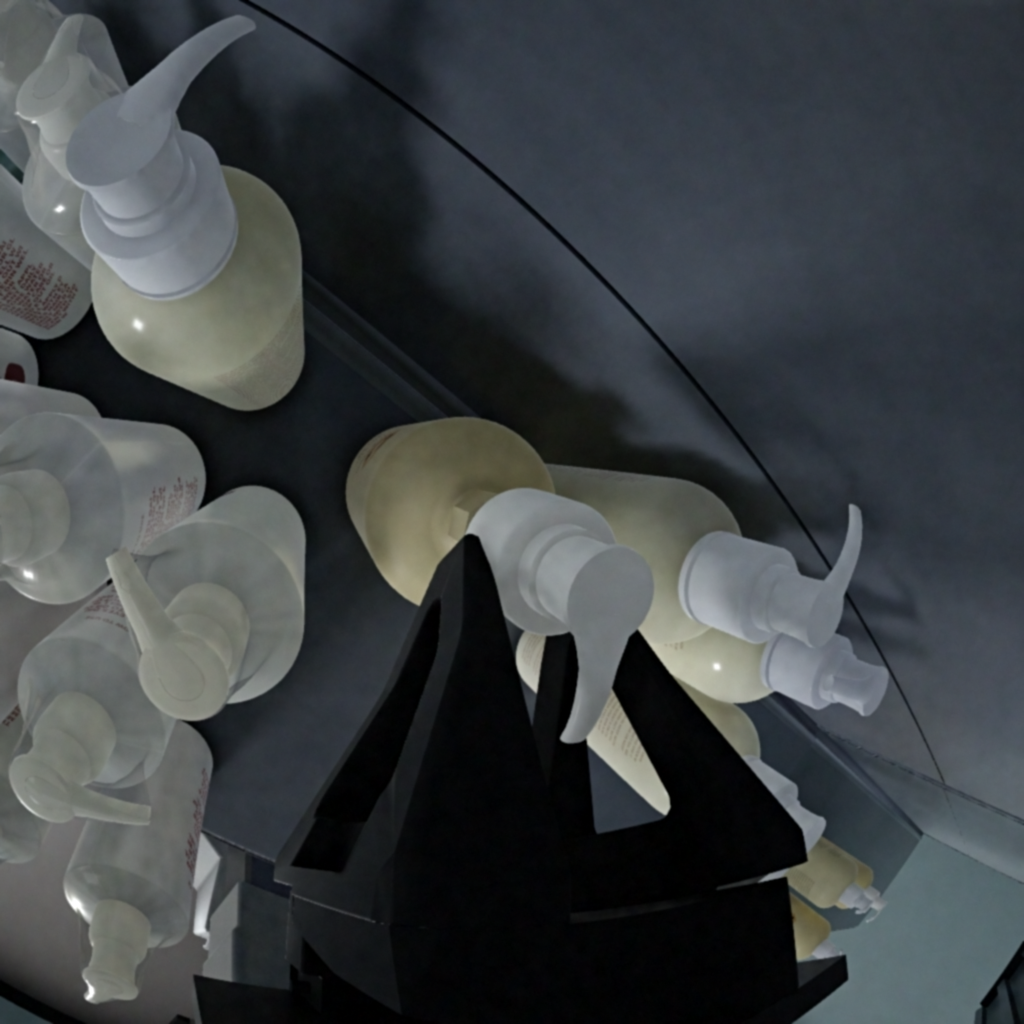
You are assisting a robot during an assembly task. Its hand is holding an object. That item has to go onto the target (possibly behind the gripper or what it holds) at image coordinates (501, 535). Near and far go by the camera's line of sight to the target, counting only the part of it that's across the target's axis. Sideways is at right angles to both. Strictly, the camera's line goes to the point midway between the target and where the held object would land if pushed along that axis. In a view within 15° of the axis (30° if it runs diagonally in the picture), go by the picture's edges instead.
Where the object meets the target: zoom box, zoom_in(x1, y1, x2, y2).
zoom_in(400, 430, 670, 700)
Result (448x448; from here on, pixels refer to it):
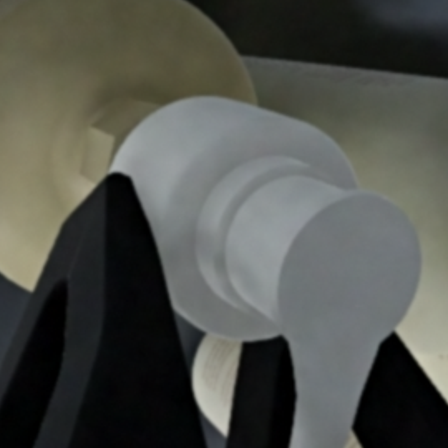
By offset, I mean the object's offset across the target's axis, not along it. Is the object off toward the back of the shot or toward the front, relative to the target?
Toward the front
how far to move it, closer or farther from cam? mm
farther, 5.7 mm
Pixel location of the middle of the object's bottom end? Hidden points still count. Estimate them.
(202,198)
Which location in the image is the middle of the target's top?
(168,174)
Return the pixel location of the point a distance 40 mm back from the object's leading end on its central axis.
(355,280)
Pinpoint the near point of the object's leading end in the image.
(115,156)
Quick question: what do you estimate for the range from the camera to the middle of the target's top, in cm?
14.9 cm
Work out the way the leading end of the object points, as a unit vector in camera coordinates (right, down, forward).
[-0.37, -0.14, 0.92]
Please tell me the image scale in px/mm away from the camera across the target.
5.2
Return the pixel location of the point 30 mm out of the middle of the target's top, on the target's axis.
(242,209)
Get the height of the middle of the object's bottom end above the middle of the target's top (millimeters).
28.2 mm
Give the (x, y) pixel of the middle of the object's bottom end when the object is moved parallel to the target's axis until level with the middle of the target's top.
(138,166)
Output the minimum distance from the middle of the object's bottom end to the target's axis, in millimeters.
5.8 mm
